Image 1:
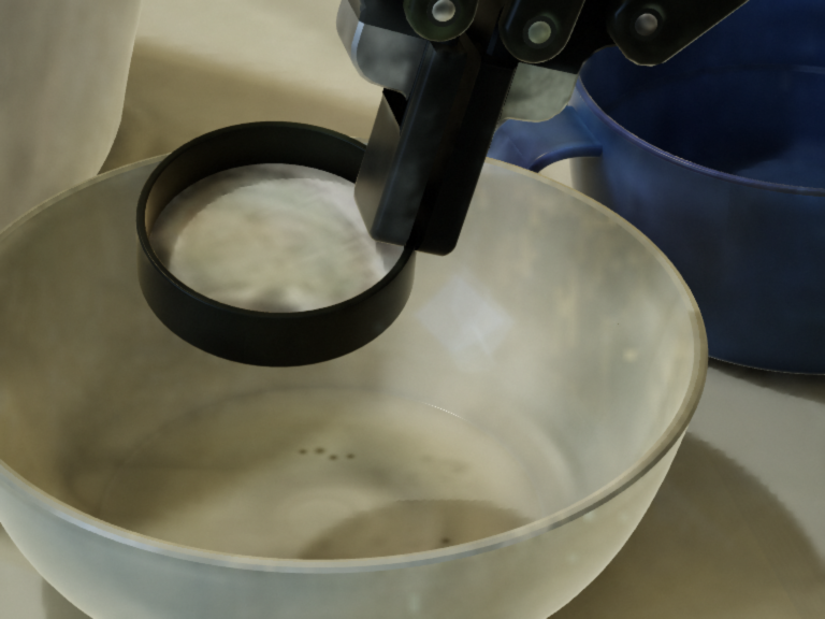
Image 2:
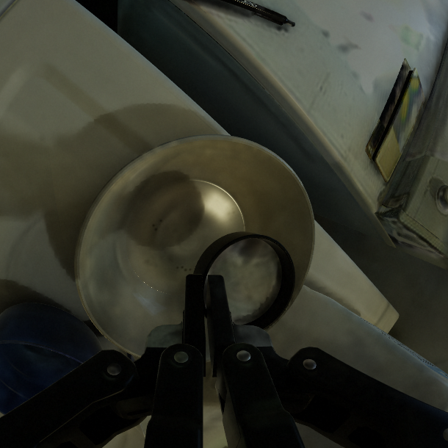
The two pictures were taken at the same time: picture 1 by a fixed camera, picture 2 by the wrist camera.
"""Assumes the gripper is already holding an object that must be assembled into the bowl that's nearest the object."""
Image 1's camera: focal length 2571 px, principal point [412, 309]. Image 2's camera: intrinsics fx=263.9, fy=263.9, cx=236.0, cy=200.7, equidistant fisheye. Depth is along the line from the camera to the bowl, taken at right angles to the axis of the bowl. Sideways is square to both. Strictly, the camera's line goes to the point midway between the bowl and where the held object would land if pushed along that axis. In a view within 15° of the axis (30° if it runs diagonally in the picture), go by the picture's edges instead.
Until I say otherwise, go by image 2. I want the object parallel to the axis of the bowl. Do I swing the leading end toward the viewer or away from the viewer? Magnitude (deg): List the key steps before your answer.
Leading end at [239, 280]
10 mm back along its center line: [249, 286]
If it were straight, that would be at [249, 290]
The difference has a component of 2.8 px toward the viewer
At about 1.55 px/mm, that's 2.8 / 1.55 = 1.8 mm
Its rear end leans asin(1.8 / 10) = 10° that way, so its leading end points away from the viewer
Final answer: 10 degrees toward
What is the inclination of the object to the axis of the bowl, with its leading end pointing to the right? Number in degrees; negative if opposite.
-8
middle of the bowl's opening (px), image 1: [322, 324]
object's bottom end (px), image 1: [276, 267]
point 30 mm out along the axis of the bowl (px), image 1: [322, 183]
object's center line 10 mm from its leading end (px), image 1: [277, 227]
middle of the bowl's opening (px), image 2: [213, 272]
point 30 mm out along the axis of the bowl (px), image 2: [238, 303]
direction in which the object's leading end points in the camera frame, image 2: [-0.44, -0.01, 0.90]
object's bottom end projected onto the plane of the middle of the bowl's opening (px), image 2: [227, 268]
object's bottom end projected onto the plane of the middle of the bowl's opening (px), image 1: [276, 332]
